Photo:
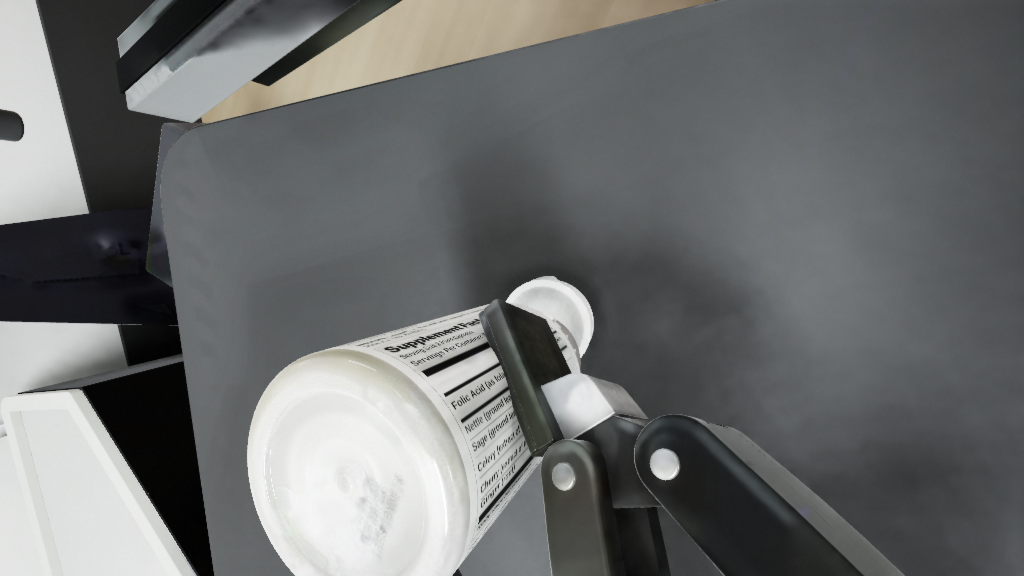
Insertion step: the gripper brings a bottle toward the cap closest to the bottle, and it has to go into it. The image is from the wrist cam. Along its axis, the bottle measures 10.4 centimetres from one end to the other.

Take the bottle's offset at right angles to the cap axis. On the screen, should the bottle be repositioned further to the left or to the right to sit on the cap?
It should be repositioned further to the left.

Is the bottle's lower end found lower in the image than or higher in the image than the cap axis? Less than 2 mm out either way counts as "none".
lower

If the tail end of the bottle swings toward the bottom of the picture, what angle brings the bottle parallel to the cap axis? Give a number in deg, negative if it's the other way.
1.6

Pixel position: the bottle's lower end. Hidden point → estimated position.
[535, 358]

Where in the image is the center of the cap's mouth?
[543, 326]

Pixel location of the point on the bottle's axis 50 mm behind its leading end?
[475, 398]

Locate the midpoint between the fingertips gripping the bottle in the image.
[439, 363]

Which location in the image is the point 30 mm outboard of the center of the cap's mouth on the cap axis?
[518, 342]

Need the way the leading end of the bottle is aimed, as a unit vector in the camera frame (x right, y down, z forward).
[0.39, -0.09, 0.92]

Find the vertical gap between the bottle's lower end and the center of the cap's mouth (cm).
2.57 cm

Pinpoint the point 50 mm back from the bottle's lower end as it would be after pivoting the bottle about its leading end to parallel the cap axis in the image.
[477, 403]

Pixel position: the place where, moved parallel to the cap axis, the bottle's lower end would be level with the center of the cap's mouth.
[555, 343]
